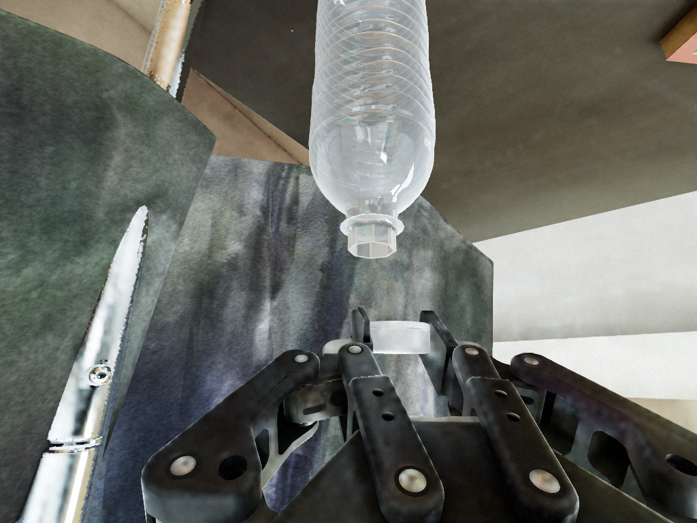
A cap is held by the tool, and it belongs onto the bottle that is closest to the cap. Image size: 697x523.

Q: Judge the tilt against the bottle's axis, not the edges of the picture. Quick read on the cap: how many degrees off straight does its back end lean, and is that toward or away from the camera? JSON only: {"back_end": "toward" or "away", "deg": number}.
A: {"back_end": "away", "deg": 3}
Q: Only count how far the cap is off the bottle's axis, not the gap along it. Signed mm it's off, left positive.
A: -11 mm
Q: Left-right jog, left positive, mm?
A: 11 mm
